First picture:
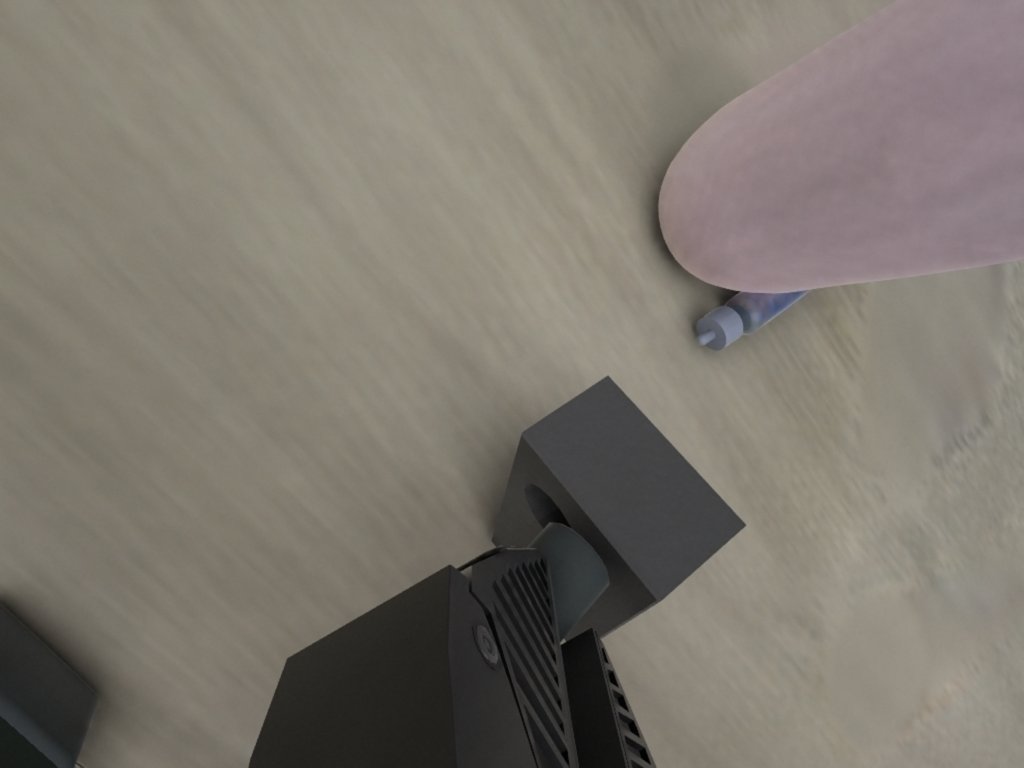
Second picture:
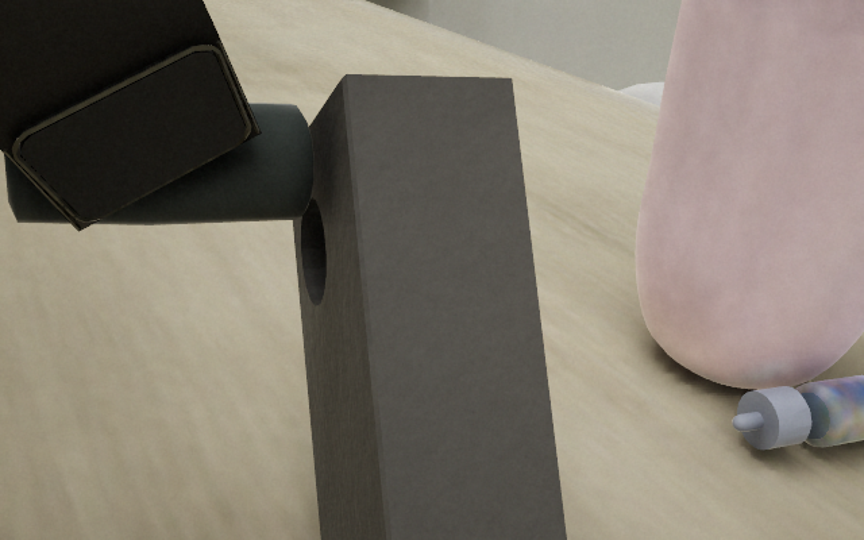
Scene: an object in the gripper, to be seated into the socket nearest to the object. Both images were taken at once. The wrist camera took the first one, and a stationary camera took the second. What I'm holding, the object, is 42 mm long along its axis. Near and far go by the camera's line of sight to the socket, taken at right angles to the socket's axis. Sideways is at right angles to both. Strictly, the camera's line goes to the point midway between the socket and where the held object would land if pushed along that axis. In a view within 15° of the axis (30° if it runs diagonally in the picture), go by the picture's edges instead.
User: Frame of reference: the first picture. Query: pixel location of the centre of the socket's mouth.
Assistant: [549, 517]
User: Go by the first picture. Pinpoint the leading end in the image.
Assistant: [580, 551]
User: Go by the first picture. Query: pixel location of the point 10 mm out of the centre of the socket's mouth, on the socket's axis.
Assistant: [517, 541]
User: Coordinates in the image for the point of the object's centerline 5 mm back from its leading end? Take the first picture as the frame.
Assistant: [564, 567]
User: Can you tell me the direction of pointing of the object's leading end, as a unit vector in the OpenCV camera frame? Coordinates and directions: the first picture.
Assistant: [0.72, -0.58, 0.39]
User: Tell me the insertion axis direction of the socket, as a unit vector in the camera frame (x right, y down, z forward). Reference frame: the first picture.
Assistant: [0.79, -0.49, 0.38]
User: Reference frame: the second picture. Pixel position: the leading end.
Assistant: [298, 161]
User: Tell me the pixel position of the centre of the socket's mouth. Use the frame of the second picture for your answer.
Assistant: [312, 251]
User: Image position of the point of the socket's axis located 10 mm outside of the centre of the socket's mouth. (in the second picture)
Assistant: [254, 254]
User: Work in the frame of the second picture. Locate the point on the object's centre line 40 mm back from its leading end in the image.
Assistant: [19, 166]
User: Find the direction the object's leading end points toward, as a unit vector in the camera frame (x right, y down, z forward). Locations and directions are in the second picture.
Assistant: [0.89, -0.08, 0.46]
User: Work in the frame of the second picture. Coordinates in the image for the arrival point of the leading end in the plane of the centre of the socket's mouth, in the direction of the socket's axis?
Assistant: [320, 161]
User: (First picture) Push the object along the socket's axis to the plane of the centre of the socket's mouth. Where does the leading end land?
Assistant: [592, 542]
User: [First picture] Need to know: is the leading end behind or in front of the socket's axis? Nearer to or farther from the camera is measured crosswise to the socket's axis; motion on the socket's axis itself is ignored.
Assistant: in front
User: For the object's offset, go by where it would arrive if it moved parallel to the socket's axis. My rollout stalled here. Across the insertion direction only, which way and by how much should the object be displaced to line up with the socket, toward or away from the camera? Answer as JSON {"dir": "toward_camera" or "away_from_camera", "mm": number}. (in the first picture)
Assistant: {"dir": "away_from_camera", "mm": 14}
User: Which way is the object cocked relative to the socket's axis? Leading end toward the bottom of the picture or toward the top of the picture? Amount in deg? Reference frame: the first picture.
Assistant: up, 6°
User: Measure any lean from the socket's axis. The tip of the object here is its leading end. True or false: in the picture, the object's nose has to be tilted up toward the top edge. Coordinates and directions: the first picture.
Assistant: False
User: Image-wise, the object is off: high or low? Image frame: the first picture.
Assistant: Low
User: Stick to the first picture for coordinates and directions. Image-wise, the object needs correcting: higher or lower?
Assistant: Higher
